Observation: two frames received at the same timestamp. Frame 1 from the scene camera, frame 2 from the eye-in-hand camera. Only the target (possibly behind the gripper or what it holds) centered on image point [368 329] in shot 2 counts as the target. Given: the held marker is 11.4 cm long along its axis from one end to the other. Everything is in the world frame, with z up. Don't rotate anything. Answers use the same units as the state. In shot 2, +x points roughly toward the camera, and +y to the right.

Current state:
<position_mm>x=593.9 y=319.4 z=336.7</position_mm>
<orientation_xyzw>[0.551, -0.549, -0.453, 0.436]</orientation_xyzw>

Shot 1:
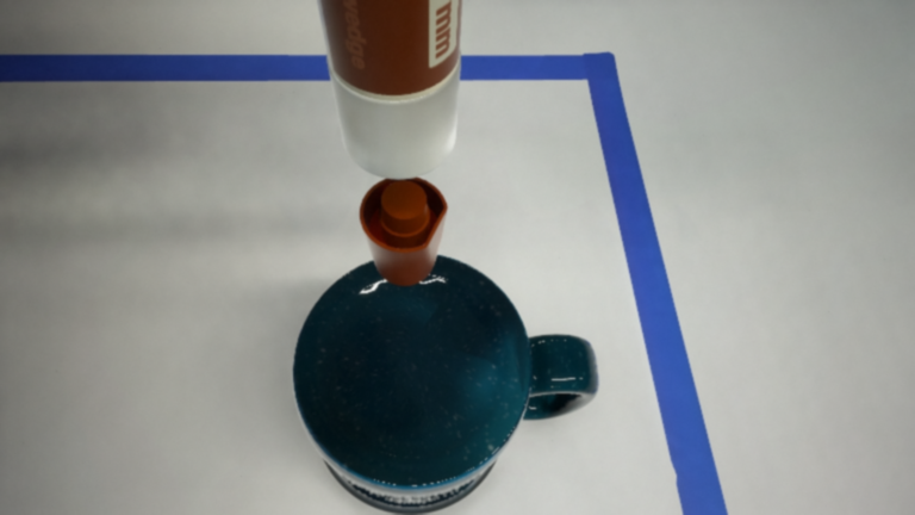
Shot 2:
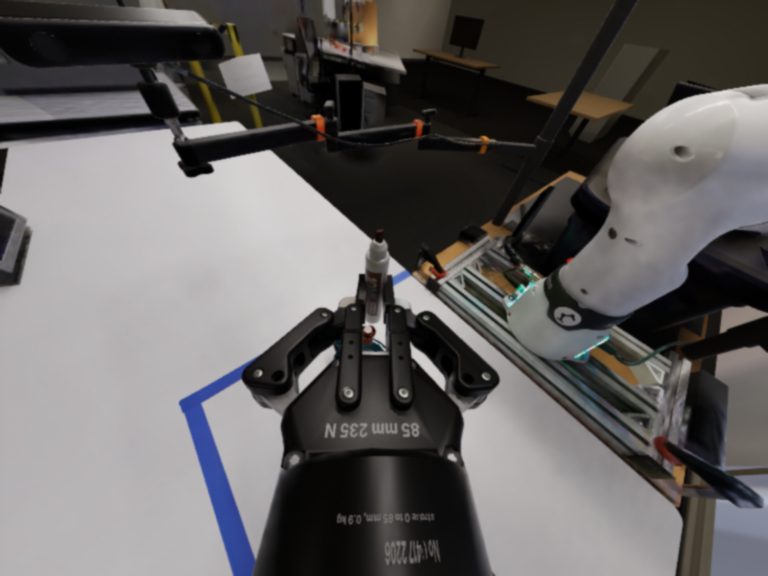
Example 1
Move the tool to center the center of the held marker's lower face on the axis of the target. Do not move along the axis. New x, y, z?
x=595.8 y=315.8 z=336.7

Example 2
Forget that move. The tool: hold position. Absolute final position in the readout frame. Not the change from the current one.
x=593.9 y=319.4 z=336.7

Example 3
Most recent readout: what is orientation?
[0.551, -0.549, -0.453, 0.436]
